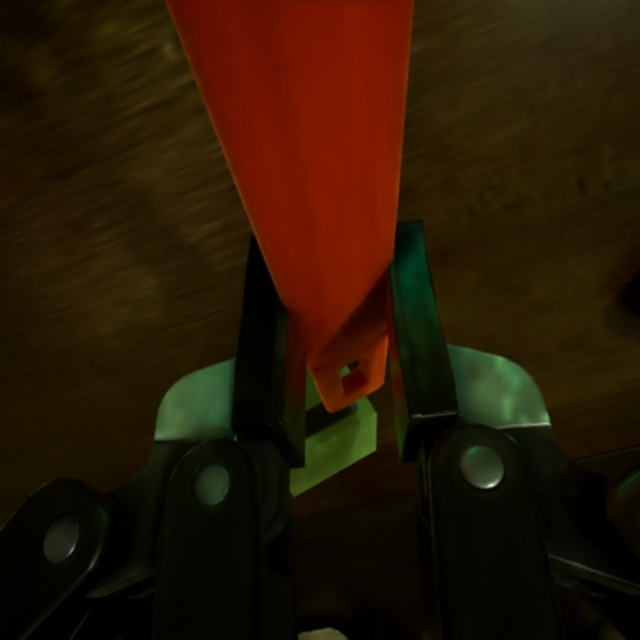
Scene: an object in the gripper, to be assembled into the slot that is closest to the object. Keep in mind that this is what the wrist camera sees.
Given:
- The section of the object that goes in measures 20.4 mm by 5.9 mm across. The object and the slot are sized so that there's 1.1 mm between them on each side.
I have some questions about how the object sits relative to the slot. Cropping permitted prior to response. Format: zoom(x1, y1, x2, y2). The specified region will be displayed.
zoom(190, 250, 500, 560)
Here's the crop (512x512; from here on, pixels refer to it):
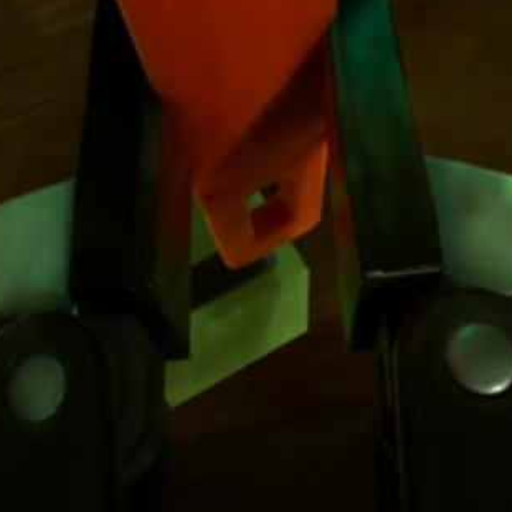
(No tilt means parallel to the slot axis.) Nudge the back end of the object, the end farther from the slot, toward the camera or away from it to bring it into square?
Away from it
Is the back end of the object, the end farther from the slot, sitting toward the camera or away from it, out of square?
Toward the camera
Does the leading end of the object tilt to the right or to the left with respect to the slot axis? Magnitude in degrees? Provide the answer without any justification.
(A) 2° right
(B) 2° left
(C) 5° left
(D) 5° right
A
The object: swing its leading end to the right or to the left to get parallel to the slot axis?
left
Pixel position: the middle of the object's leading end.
[270, 236]
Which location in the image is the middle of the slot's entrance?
[216, 275]
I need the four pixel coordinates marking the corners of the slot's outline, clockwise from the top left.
[161, 285], [252, 236], [270, 266], [178, 317]
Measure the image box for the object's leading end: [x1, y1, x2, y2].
[221, 201, 318, 273]
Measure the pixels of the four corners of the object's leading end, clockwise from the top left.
[221, 246], [302, 201], [318, 226], [236, 273]
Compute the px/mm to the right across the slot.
4.6
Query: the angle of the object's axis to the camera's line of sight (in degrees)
14°
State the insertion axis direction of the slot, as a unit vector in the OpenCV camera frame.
[0.10, 0.52, 0.85]
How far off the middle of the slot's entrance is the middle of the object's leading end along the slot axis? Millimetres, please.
18.8 mm
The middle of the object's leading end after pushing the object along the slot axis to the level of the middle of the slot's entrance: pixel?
[273, 270]
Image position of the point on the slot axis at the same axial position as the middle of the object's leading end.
[206, 242]
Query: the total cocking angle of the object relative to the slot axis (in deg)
9°
